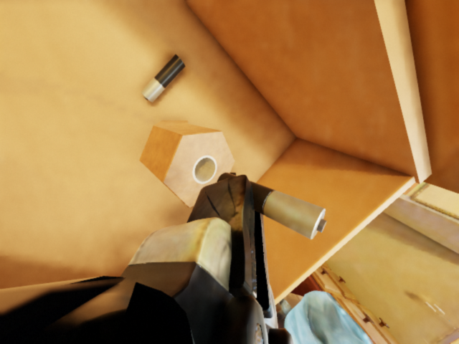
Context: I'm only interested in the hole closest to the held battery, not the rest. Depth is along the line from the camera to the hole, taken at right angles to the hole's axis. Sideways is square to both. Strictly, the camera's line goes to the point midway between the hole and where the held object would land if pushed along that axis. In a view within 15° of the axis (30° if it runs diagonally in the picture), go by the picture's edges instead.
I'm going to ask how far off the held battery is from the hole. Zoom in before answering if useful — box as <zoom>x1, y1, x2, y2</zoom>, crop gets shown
<zoom>150, 80, 300, 230</zoom>
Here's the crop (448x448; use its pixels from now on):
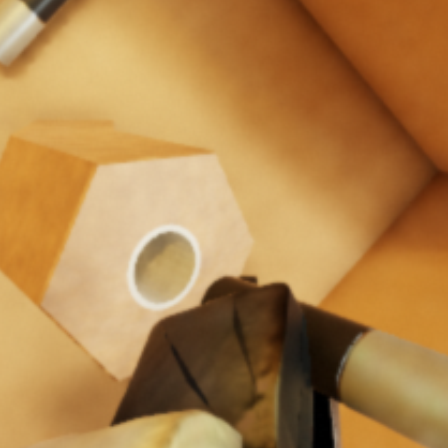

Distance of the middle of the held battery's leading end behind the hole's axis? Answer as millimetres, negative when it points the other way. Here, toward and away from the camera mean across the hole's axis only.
-5.8

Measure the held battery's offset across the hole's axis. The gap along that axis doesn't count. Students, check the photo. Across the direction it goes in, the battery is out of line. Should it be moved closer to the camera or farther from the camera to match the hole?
Farther
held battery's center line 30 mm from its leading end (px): (390, 381)
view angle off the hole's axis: 40°
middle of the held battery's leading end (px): (220, 305)
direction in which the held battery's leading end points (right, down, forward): [-0.71, -0.26, 0.66]
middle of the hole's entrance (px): (166, 268)

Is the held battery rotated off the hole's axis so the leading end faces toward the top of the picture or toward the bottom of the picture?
down
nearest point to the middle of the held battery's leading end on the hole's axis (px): (243, 309)
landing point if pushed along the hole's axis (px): (143, 262)
